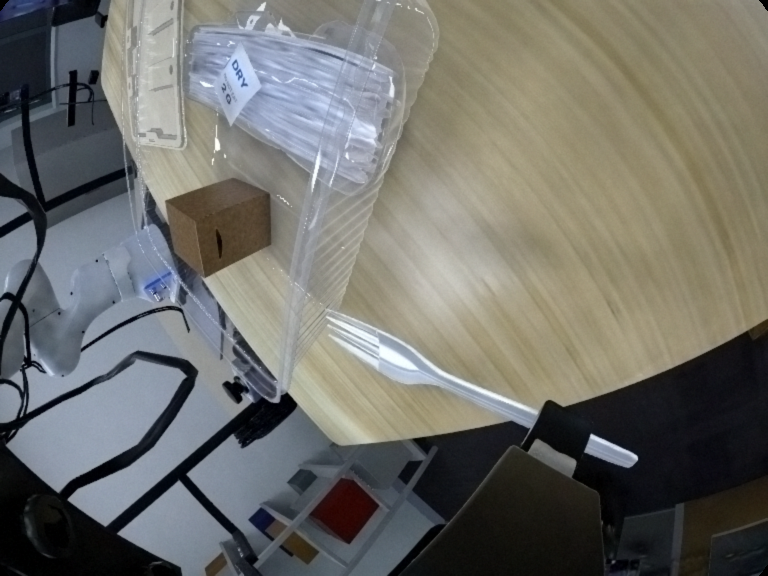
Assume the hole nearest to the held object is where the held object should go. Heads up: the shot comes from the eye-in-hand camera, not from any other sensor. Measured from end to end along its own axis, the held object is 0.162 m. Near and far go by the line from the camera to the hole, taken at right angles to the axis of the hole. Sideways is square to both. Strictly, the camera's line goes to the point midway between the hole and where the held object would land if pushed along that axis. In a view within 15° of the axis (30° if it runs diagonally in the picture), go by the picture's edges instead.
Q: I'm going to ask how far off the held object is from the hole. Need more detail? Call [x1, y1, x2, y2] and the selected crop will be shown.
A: [130, 140, 550, 560]
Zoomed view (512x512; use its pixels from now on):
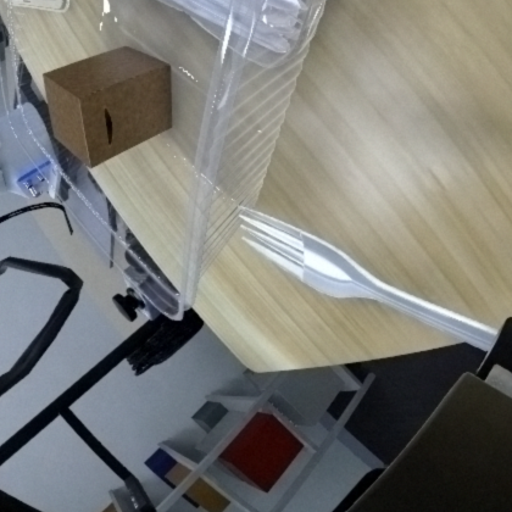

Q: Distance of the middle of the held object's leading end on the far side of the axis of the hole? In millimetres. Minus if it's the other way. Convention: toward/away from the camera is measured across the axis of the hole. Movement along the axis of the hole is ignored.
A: -16.1

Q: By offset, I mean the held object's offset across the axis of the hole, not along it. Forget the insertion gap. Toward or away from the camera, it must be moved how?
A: Away from the camera

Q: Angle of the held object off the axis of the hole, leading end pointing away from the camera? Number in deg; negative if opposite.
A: 11

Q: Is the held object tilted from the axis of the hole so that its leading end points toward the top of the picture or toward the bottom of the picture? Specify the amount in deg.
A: 3° down

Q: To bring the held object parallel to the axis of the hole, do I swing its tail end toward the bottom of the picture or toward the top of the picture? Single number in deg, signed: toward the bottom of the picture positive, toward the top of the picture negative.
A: 3

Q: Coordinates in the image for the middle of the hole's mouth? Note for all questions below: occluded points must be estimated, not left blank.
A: (109, 126)

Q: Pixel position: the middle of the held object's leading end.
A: (239, 221)

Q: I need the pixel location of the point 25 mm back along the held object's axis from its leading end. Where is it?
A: (283, 243)

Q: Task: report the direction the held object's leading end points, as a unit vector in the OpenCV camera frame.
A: [-0.79, -0.31, 0.52]

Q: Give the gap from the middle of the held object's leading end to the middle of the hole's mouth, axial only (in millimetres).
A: 126.1

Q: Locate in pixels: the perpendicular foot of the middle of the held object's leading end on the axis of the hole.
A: (257, 221)

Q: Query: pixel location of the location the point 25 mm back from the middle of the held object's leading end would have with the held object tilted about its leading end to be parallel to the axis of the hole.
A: (285, 249)

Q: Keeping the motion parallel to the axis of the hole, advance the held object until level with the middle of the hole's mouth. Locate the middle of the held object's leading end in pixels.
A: (90, 120)

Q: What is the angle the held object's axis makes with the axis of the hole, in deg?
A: 12
